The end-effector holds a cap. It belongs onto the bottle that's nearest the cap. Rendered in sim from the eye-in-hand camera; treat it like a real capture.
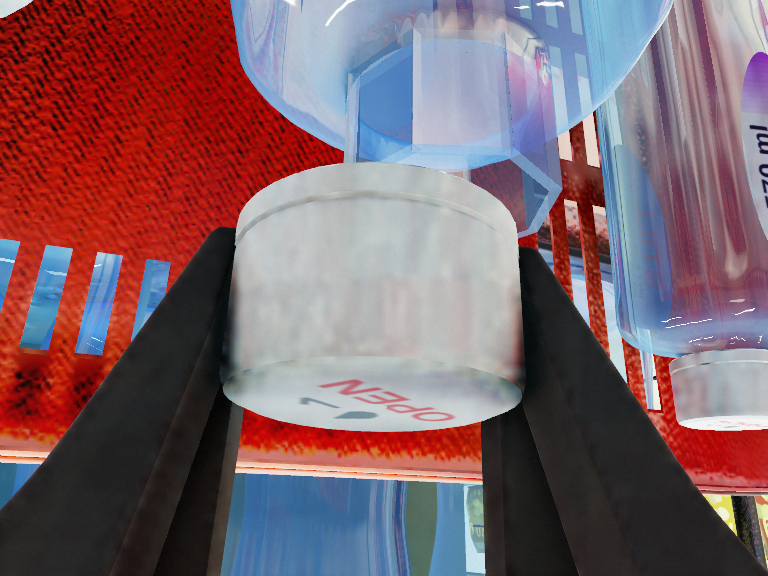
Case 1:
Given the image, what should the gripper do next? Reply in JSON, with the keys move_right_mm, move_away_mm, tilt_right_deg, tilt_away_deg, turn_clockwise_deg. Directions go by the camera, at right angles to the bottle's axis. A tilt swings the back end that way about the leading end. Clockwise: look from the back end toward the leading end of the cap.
{"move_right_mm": 8.3, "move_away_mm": 0.4, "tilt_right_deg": 0, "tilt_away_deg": 1, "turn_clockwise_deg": 0}
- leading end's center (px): [377, 241]
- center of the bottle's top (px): [447, 208]
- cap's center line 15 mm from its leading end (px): [373, 364]
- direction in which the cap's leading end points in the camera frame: [0.02, -0.91, 0.41]
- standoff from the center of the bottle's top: 4.7 mm
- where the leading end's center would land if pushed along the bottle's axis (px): [378, 206]
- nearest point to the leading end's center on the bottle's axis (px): [448, 242]
